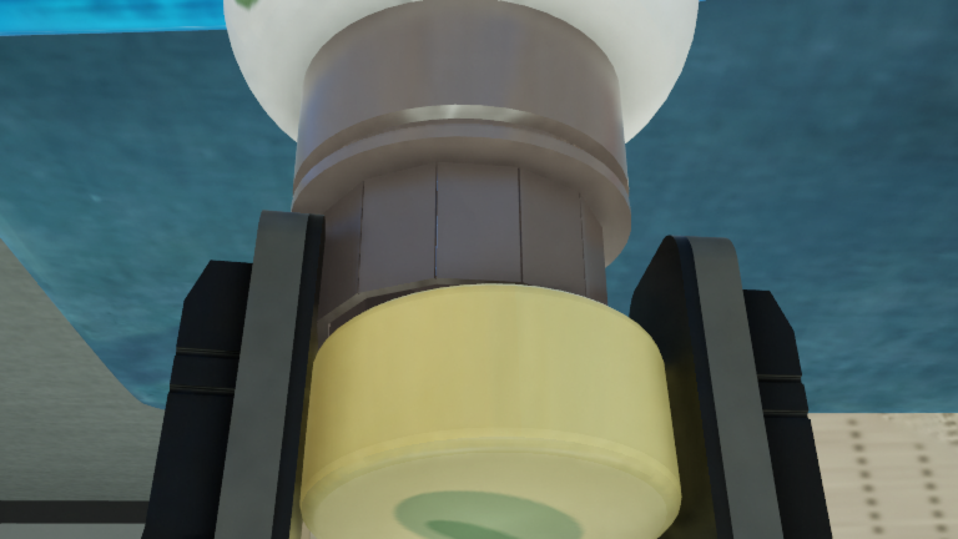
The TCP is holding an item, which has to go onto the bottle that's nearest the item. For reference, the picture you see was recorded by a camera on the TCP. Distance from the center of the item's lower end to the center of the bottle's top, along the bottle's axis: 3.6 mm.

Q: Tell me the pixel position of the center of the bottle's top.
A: (460, 345)
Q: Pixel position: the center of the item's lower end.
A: (487, 374)
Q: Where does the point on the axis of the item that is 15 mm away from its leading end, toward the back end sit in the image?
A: (490, 498)
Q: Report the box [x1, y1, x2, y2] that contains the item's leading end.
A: [311, 277, 662, 447]
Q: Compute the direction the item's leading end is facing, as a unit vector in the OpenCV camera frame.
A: [-0.02, -0.83, 0.56]
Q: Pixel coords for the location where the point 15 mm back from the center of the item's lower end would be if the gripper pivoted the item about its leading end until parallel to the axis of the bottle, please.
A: (488, 503)
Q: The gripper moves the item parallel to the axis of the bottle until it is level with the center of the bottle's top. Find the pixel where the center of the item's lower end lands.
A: (487, 345)
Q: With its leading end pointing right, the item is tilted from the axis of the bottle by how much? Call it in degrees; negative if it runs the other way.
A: -0.6
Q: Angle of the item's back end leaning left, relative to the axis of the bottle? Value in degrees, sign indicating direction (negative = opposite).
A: -0.6
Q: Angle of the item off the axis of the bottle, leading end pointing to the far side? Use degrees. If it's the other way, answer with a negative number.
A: 6.5
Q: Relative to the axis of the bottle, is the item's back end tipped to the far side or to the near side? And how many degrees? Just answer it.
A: near side, 6.5°
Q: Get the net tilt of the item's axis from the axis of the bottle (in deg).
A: 6.5°
